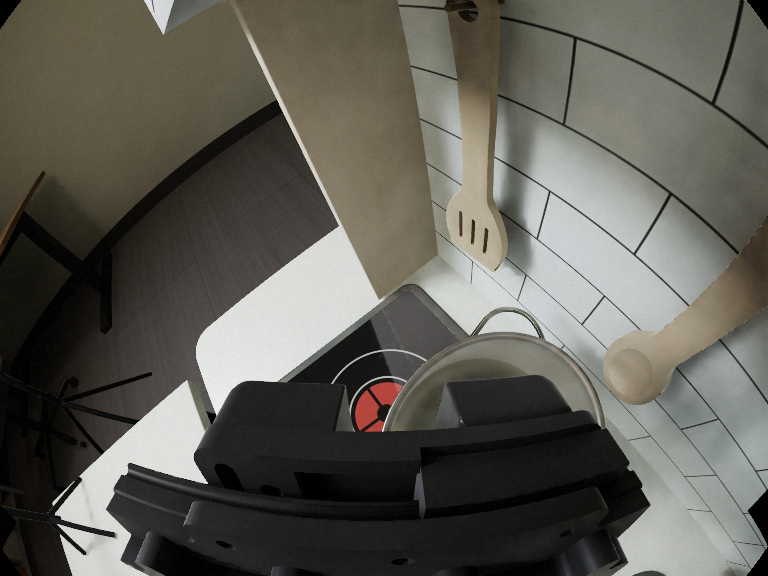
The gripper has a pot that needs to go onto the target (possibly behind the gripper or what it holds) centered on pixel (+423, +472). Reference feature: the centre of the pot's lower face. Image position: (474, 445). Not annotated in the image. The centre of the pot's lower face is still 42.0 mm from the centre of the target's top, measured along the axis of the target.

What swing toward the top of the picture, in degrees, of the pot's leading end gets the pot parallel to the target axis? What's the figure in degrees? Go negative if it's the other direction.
-9
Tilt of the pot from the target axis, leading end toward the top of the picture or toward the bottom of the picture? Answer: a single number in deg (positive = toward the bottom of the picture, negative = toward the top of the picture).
-9
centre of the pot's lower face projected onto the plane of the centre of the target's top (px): (471, 446)
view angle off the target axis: 6°
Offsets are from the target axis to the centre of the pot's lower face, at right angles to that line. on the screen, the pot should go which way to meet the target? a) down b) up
a
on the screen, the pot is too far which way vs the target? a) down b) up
b
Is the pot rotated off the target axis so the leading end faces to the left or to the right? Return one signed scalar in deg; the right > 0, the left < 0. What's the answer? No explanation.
-14
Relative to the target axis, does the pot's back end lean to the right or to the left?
right
